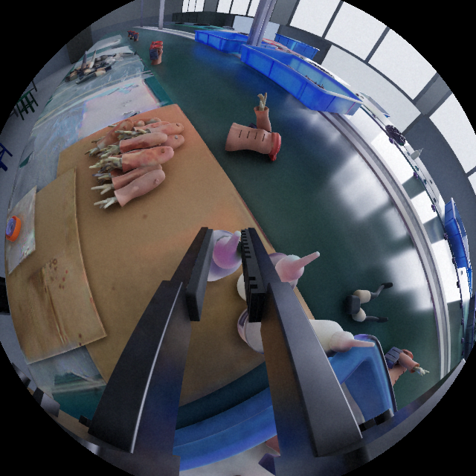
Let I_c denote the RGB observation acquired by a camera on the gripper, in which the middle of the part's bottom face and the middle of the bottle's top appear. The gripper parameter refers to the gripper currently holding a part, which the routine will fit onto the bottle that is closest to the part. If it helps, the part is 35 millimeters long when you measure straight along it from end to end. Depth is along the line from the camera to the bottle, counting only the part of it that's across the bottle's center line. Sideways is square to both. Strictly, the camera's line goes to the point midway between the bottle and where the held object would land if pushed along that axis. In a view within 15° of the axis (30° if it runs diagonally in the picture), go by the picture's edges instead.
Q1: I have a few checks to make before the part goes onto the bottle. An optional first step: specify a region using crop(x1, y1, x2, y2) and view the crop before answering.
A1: crop(180, 220, 280, 320)
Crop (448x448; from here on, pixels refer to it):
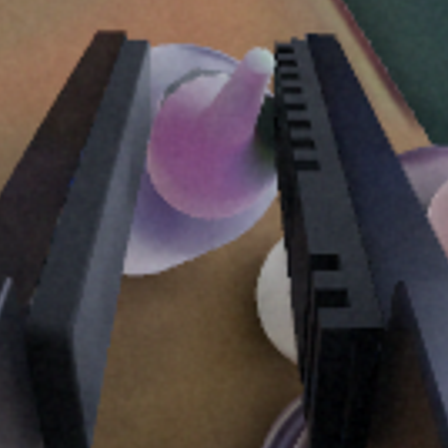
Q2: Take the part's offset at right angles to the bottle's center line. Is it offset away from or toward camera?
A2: Toward
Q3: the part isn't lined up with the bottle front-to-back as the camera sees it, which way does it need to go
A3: back, away from the camera
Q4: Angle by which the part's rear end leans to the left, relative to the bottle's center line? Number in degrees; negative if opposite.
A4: 1
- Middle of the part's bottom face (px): (209, 157)
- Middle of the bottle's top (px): (207, 111)
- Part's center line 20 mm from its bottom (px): (231, 110)
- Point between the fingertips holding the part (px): (215, 83)
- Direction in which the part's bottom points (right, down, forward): [-0.18, 0.34, 0.92]
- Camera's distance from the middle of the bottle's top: 10.8 cm
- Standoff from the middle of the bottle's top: 1.4 mm
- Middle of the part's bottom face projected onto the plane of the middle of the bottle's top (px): (207, 160)
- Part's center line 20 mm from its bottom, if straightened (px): (235, 112)
